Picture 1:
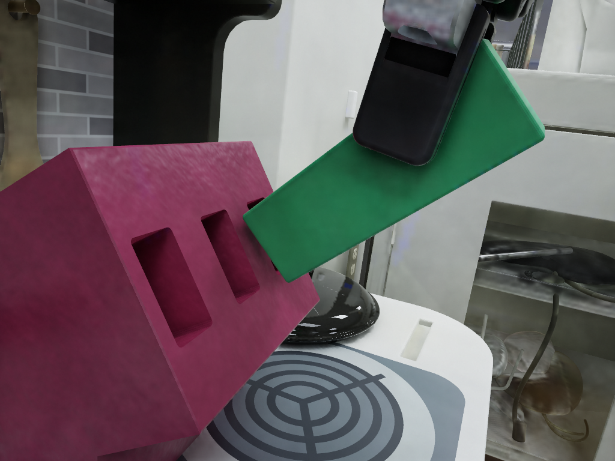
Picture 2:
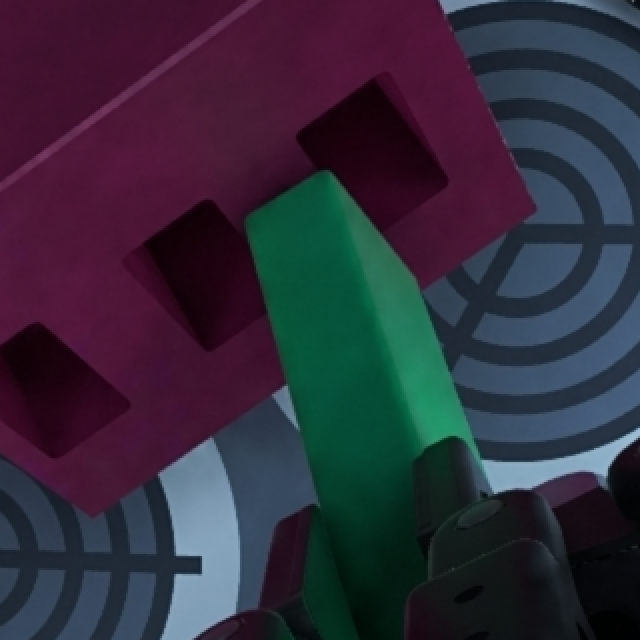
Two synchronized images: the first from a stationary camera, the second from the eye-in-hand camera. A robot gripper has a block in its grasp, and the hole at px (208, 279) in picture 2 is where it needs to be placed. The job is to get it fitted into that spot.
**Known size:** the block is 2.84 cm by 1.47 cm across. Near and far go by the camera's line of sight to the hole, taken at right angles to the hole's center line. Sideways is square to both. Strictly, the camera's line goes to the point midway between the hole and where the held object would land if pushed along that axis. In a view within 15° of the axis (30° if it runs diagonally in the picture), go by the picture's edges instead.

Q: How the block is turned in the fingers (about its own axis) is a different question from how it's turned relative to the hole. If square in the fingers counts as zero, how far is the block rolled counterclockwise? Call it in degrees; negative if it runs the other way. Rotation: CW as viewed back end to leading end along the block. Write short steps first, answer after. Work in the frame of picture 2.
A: Across its leading end, its midline runs from [289, 272] to [373, 222]
Square in the fingers, that would run from [287, 269] to [376, 225]
So it's rolled about 6° counterclockwise
So: 6
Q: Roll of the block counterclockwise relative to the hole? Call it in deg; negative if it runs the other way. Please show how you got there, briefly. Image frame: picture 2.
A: Across its leading end, its midline runs from [289, 272] to [373, 222]
Matched to the hole, that would run from [288, 269] to [375, 224]
So it's rolled about 5° counterclockwise
So: 5
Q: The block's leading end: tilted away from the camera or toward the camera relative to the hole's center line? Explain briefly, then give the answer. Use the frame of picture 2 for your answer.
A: If it were straight, the block would be seen about 52° from end-on
It's seen about 43° from end-on
Its back end leans 52 - 43 = 9° toward the camera, so its leading end points away from the camera
So: away
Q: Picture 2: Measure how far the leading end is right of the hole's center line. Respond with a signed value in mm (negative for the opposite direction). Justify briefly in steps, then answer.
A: Leading end at [331, 247], hole at [208, 279]
Gap along the axis ≈ 6.3 mm
Pushed straight in, it lands at [313, 219]
Its miss has a component of 120.5 px right
Scale that way ≈ 6.66 px/mm
Offset = 120.5 / 6.66 = 18.1 mm
So: 18.1
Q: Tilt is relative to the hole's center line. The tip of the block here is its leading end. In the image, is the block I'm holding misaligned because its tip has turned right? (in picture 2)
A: Yes
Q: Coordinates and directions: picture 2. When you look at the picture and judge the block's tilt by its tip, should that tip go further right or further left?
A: The tip should go further left.
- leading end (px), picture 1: [273, 243]
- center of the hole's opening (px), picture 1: [232, 254]
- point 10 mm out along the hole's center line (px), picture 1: [257, 244]
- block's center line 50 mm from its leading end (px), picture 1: [386, 170]
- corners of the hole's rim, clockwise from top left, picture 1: [199, 217], [225, 208], [261, 288], [238, 305]
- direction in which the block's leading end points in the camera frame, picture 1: [-0.70, 0.45, 0.56]
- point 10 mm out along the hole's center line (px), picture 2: [235, 325]
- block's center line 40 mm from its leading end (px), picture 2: [394, 448]
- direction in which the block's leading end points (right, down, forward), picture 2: [-0.20, -0.76, 0.61]
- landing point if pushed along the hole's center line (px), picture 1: [259, 249]
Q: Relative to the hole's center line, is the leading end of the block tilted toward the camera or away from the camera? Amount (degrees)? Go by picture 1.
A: away, 11 deg
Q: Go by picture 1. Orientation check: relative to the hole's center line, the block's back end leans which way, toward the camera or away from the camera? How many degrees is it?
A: toward, 11 deg
